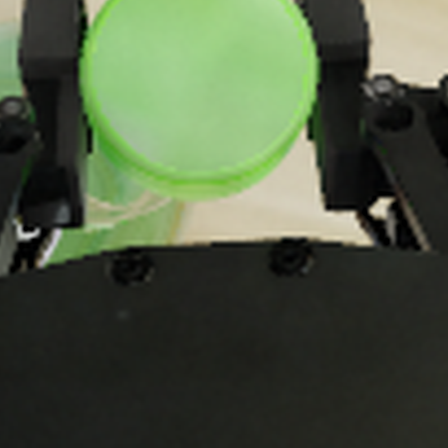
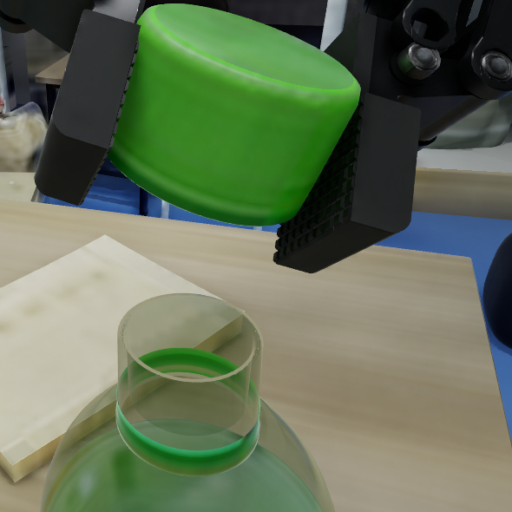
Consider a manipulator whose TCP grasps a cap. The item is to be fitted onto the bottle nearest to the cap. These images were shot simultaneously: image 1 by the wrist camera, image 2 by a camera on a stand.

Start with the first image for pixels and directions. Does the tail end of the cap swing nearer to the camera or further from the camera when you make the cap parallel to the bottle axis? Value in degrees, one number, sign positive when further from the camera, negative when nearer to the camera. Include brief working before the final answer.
Leading end at [196, 92]
10 mm back along its center line: [196, 78]
If it were straight, that would be at [222, 79]
The difference has a component of 21.3 px nearer to the camera
At about 7.13 px/mm, that's 21.3 / 7.13 = 3.0 mm
Its tail end leans asin(3.0 / 10) = 17° that way, so its leading end points further from the camera
Final answer: 17
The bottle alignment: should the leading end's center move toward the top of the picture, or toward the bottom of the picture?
Down
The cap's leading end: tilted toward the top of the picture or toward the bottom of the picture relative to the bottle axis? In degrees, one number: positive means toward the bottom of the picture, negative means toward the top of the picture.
10
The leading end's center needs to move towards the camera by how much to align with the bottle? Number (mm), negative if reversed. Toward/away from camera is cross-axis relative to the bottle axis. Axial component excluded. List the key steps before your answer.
The first image: leading end at [196, 92], bottle at [122, 139]
The second image: leading end at [197, 164], bottle at [188, 335]
Let g be the gap along the axis, d the offset away from the first image's camera, and s the offset downward in the first image
s ≈ -1.3 mm
In the first image it looks 11.9 mm out along the axis: 0.32 g + 0.95 d + 0.01 s = 11.9
In the second image it looks 24.6 mm out along the axis: 0.76 g - 0.34 d + 0.55 s = 24.6
Solving: g = 33.8 mm, d = 1.1 mm
Final answer: 1.1
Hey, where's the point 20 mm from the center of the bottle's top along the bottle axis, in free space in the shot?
[161, 120]
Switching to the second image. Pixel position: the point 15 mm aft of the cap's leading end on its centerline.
[245, 65]
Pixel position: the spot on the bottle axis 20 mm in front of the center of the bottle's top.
[194, 239]
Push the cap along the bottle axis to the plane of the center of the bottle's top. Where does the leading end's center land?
[186, 341]
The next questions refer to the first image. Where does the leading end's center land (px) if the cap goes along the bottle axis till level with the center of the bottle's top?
[124, 129]
